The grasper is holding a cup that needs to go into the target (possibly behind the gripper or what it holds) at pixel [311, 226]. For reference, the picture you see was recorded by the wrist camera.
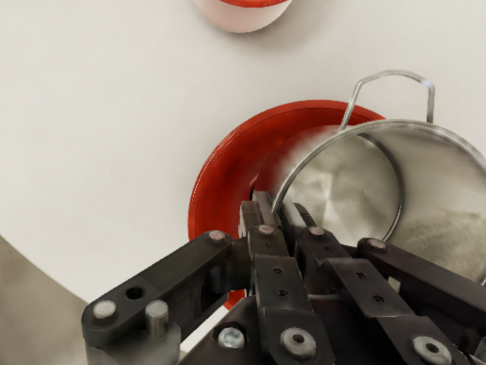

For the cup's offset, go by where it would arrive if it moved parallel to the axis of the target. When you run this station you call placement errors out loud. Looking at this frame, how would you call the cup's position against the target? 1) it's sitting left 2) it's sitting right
2
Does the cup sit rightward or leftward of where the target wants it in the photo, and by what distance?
Rightward, 3.7 mm
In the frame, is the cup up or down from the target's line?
It's up from the line in the frame.
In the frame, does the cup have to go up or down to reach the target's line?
It has to go down in the frame.
